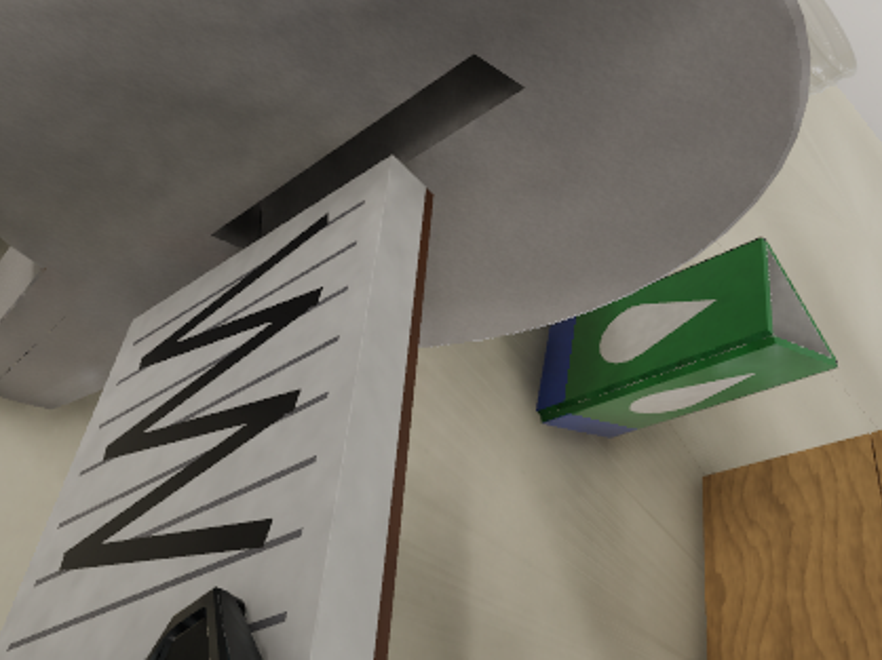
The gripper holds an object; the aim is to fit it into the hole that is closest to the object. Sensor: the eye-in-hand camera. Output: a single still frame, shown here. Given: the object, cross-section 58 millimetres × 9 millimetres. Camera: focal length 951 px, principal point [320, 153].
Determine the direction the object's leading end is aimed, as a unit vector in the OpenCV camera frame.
[0.16, -0.60, 0.78]

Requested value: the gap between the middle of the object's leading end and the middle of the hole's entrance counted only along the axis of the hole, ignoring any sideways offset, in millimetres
9 mm

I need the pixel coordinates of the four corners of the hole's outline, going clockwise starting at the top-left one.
[210, 235], [474, 53], [525, 87], [258, 255]

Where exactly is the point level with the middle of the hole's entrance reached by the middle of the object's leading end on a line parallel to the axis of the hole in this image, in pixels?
[273, 212]

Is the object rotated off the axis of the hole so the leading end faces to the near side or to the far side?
Far side

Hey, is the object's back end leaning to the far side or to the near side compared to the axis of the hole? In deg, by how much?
Near side, 15°

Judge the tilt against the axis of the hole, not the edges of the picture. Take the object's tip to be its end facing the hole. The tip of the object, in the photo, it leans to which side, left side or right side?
right

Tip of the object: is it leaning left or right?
Right.

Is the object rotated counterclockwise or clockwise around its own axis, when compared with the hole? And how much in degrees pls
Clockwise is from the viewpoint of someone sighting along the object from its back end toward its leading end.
Clockwise, 5°

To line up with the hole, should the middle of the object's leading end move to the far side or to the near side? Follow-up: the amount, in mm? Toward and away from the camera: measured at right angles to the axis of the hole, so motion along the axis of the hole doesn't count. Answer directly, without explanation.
Near side, 13 mm

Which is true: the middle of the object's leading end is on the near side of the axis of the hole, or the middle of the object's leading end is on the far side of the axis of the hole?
Far side

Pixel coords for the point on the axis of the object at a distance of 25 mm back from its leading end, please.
[232, 392]

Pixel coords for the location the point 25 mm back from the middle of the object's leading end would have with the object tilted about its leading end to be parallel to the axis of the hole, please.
[258, 420]

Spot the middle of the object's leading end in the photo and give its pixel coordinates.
[269, 262]
